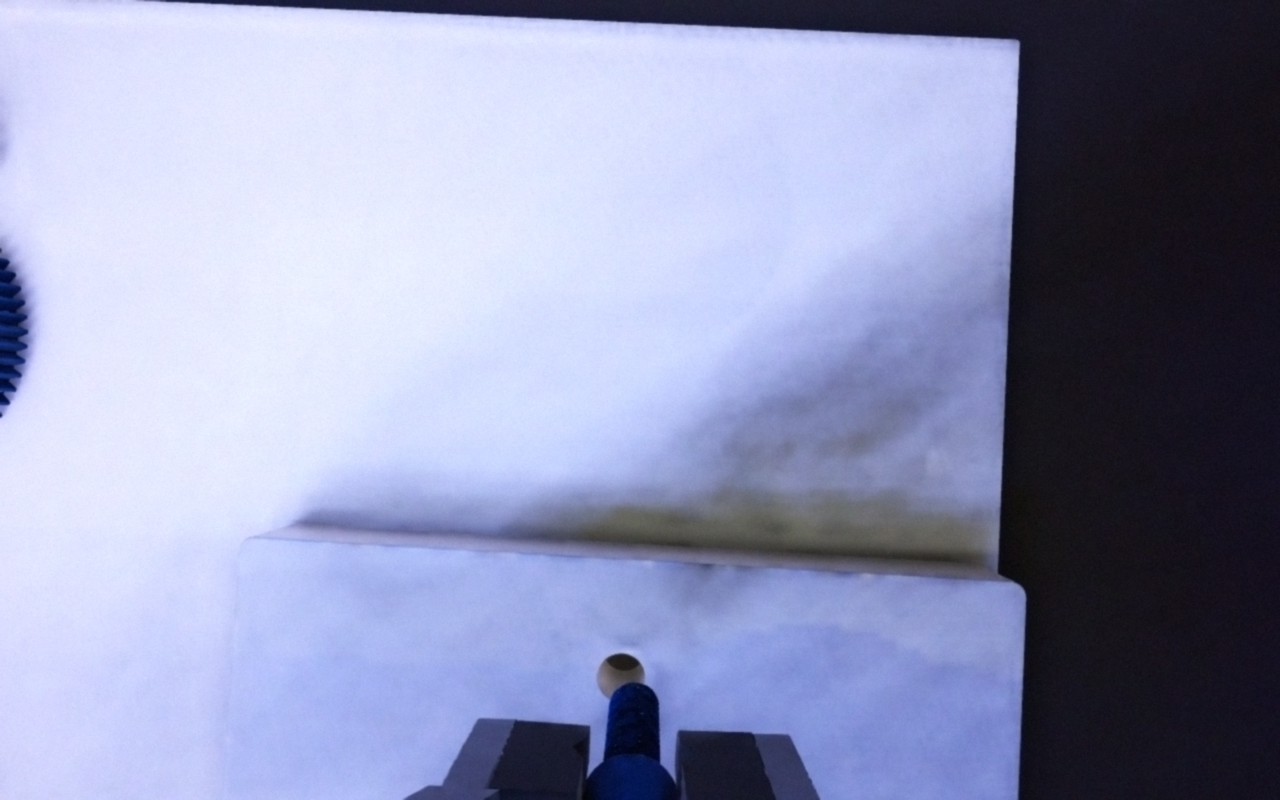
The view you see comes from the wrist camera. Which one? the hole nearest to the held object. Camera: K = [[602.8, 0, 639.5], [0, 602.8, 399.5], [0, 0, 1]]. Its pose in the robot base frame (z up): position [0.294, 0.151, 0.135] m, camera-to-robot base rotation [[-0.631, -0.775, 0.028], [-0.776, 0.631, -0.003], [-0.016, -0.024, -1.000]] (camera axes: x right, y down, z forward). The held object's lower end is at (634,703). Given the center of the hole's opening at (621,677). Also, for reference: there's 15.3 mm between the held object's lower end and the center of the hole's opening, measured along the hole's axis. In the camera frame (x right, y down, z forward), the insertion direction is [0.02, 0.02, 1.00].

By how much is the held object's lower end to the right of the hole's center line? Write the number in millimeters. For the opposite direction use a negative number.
+3
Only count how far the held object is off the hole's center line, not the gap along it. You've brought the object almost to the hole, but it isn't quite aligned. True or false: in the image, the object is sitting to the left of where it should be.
False
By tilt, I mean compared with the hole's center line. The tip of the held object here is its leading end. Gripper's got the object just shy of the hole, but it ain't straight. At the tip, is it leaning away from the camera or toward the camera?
Toward
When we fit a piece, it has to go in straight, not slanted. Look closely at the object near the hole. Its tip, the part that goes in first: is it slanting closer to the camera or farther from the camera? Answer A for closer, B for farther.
A
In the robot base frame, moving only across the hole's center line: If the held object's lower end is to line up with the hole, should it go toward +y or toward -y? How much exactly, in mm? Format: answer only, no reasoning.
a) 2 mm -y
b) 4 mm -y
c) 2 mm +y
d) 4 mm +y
d
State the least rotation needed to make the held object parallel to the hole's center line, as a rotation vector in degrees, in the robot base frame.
[5, 6, 0]
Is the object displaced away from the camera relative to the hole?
No
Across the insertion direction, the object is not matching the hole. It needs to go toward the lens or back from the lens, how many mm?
Back from the lens, 3 mm.
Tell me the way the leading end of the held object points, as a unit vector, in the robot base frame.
[0.10, -0.08, -0.99]
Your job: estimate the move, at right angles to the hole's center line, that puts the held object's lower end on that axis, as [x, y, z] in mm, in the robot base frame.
[-0.1, 3.7, 0.0]
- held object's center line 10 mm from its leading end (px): (632,745)
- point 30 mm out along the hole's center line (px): (611,772)
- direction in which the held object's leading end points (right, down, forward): [0.01, -0.11, 0.99]
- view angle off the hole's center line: 23°
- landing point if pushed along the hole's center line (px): (636,664)
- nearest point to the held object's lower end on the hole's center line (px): (616,718)
